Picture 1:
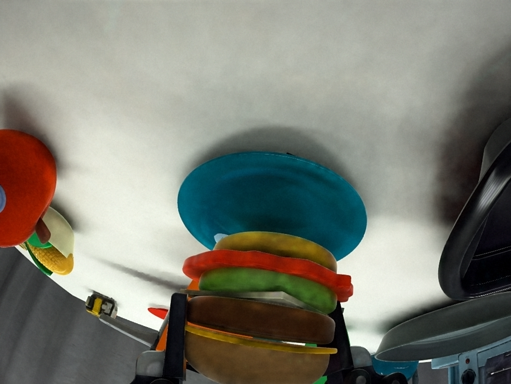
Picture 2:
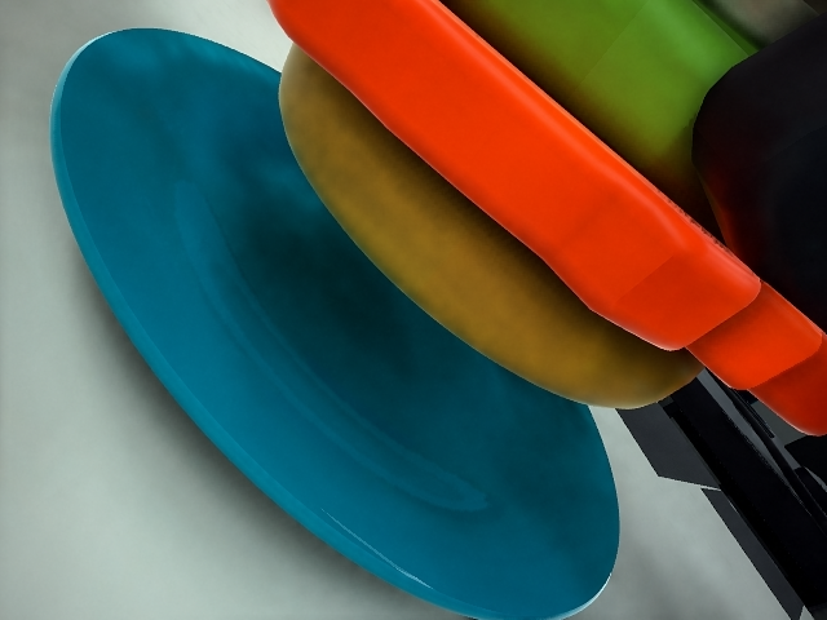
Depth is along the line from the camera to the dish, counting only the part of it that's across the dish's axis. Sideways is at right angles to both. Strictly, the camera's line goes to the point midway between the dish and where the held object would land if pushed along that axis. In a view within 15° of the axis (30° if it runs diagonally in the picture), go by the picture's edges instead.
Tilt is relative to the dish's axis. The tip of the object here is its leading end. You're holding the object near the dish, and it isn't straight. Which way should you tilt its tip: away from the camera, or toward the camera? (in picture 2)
toward
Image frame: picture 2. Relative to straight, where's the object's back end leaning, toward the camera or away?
It's leaning toward the camera.
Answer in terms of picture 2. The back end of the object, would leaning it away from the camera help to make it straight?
Yes
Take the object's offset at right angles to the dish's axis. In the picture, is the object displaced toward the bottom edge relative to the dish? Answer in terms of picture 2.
Yes
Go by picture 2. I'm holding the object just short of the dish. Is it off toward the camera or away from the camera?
It's off toward the camera.
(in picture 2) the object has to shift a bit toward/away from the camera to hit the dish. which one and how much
away, 6.3 mm
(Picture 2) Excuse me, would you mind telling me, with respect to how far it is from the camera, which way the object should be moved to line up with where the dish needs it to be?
Farther from the camera
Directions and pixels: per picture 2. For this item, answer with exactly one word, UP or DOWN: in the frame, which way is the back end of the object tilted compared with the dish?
UP
